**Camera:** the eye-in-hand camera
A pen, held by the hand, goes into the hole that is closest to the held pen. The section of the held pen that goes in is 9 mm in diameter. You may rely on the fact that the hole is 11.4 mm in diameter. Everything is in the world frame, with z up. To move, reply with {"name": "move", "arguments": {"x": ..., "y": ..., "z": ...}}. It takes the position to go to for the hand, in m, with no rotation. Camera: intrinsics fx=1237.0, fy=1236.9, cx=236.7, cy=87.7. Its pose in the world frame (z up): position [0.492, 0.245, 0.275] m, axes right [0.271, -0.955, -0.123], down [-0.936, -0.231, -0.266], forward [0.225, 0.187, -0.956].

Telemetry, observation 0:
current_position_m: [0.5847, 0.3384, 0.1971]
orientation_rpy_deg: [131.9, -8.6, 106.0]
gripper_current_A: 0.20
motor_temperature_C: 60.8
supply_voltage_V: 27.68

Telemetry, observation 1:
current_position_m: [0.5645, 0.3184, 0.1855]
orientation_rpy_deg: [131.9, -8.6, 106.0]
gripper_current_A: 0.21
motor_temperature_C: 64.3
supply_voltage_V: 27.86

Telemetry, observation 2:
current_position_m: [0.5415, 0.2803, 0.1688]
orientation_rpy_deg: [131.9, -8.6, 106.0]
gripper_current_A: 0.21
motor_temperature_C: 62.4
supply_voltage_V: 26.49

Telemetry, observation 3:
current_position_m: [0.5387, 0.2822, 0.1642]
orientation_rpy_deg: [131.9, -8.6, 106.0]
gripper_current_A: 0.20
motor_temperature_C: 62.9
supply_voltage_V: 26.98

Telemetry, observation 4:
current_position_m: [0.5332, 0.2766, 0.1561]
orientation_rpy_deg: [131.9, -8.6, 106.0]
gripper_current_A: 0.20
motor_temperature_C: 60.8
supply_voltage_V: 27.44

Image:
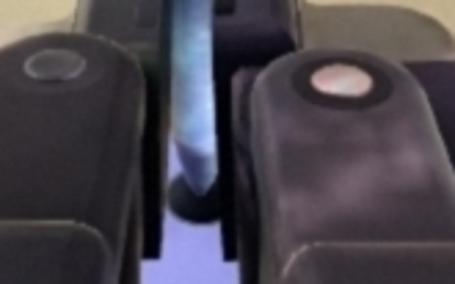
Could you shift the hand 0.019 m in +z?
{"name": "move", "arguments": {"x": 0.5332, "y": 0.2766, "z": 0.1751}}
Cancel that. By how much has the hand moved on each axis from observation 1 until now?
[-0.0313, -0.0418, -0.0294]
